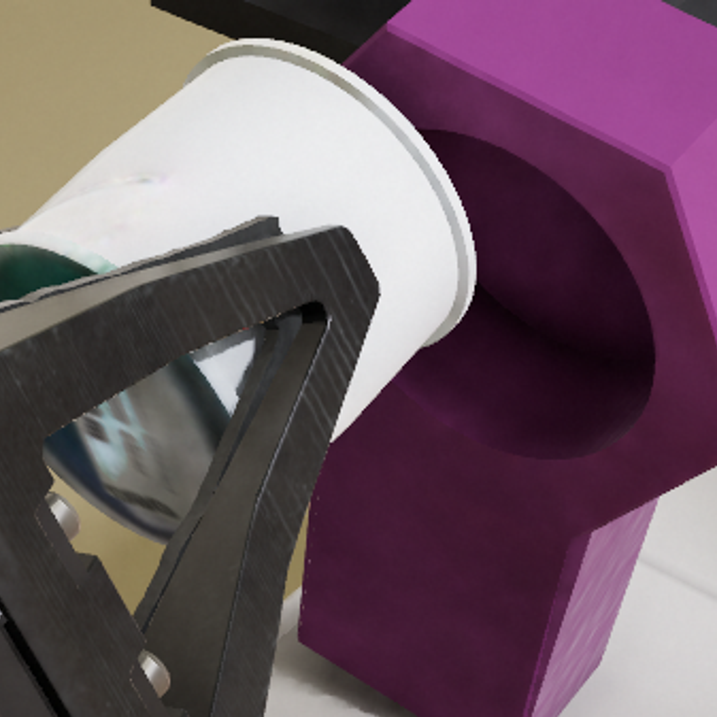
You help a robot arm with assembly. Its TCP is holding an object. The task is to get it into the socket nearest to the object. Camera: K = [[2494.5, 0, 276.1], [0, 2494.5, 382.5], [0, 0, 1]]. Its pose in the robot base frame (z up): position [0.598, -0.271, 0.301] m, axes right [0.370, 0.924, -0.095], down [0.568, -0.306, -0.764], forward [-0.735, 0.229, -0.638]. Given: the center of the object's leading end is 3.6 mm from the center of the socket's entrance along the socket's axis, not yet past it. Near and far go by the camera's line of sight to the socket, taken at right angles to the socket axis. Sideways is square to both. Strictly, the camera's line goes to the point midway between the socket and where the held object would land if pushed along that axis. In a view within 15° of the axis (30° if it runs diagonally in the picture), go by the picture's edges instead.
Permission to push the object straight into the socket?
No. Swing the object's rear end 5° toward the camera, pivoting on its leading end. Move the object 24.4 mm down in the image and 3.6 mm toward the camera. Then guide it straight in.
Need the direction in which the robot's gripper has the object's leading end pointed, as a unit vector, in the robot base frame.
[-0.49, 0.87, 0.07]
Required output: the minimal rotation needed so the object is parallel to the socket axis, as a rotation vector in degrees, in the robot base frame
[-4, -2, 3]
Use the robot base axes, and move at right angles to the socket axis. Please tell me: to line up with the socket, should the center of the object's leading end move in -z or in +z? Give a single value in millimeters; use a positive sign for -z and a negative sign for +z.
12.2
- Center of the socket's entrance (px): x=482, y=299
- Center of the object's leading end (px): x=327, y=194
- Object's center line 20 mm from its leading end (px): x=233, y=281
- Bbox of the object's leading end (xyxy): [186, 36, 476, 341]
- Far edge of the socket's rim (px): x=391, y=379
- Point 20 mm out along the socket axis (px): x=399, y=384
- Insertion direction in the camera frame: [0.58, -0.56, 0.59]
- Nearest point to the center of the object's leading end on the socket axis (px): x=467, y=314
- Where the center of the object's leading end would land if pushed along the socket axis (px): x=342, y=180
